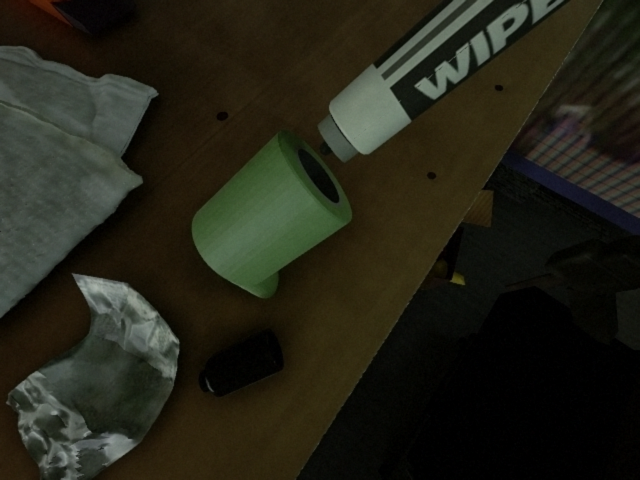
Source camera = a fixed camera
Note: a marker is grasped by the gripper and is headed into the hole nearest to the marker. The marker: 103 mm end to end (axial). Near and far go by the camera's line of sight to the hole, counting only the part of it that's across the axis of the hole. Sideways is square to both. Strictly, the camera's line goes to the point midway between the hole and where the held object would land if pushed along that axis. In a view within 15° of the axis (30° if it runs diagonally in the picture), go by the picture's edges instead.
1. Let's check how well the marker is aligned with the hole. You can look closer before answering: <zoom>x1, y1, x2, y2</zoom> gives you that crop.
<zoom>180, 0, 510, 330</zoom>
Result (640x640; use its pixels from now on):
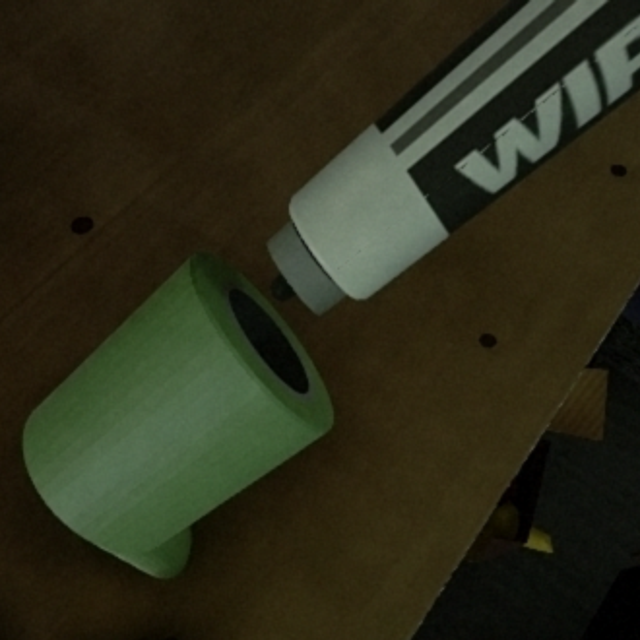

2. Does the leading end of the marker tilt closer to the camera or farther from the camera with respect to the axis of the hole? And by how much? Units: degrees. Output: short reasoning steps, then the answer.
Leading end at (272, 297)
30 mm back along its center line: (452, 145)
If it were straight, that would be at (451, 144)
The difference has a component of 0.7 px closer to the camera
At about 1.76 px/mm, that's 0.7 / 1.76 = 0.4 mm
Its tail end leans asin(0.4 / 30) = 1° that way, so its leading end points farther from the camera
Answer: Farther, 1°

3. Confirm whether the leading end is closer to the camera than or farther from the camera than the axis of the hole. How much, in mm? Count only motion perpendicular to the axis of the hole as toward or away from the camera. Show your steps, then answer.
Leading end at (272, 297), hole at (270, 340)
Gap along the axis ≈ 4.7 mm
Pushed straight in, it lands at (249, 316)
Its miss has a component of 2.2 px closer to the camera
Scale that way ≈ 1.65 px/mm
Offset = 2.2 / 1.65 = 1.3 mm
Answer: Closer, 1.3 mm
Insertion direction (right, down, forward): [-0.76, 0.52, 0.39]
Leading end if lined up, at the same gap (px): (293, 322)
